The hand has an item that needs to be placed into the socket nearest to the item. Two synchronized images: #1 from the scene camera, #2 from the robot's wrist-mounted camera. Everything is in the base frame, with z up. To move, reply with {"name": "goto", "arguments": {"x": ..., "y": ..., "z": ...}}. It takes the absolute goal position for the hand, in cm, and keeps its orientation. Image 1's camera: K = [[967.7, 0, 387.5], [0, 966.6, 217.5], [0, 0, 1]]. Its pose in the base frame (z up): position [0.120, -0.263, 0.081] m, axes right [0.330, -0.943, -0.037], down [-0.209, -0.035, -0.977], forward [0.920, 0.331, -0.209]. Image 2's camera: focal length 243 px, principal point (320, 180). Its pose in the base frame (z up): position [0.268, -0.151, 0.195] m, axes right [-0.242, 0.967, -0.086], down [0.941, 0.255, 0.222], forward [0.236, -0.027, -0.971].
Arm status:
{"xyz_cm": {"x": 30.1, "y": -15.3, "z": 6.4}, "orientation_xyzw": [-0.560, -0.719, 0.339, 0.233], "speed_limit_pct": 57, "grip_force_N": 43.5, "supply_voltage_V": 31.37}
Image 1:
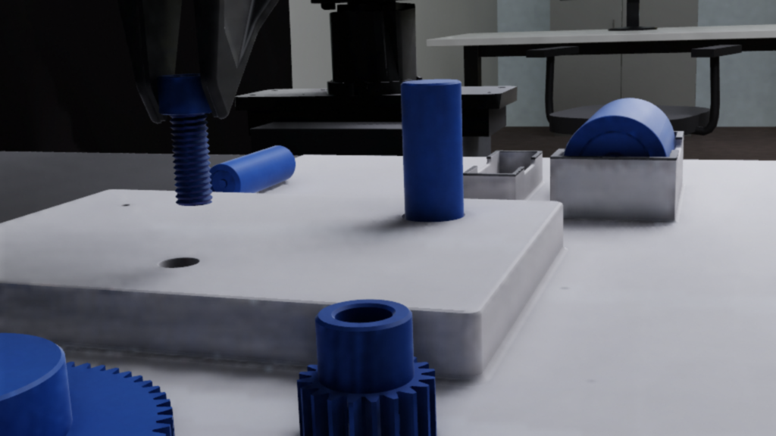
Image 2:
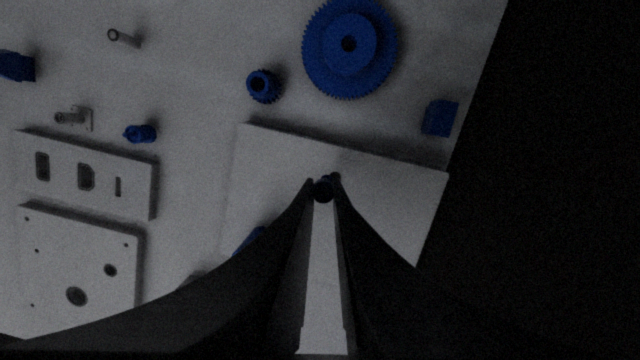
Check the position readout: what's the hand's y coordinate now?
-15.3 cm
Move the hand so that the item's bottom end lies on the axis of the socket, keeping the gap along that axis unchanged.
{"name": "goto", "arguments": {"x": 30.1, "y": -14.8, "z": 6.4}}
